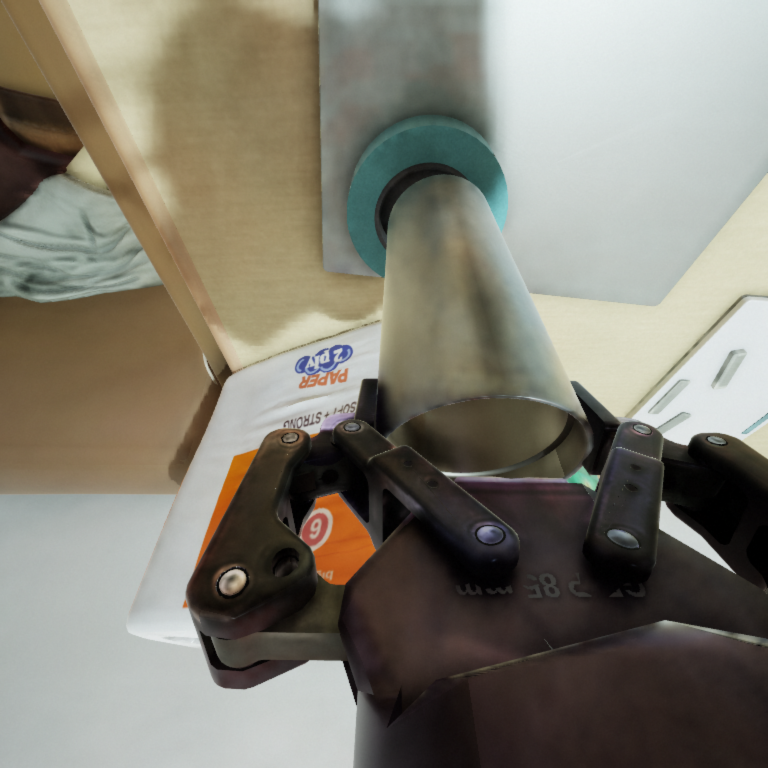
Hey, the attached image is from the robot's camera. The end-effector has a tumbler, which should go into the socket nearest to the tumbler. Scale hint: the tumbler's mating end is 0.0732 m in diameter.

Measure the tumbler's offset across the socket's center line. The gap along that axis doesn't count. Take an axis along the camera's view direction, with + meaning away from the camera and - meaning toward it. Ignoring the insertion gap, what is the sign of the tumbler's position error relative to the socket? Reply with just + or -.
-

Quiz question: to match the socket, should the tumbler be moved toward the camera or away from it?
Away from it

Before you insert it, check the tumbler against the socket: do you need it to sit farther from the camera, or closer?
Farther

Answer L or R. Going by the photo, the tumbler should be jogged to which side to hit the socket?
L

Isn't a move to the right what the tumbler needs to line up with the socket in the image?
No
